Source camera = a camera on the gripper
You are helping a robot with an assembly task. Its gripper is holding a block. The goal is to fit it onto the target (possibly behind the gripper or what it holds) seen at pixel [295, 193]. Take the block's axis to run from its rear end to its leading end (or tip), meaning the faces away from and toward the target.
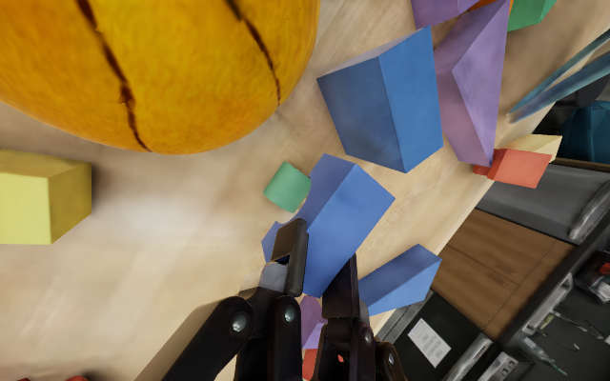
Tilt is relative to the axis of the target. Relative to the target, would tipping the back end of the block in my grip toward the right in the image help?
Yes

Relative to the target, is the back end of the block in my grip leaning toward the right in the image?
No
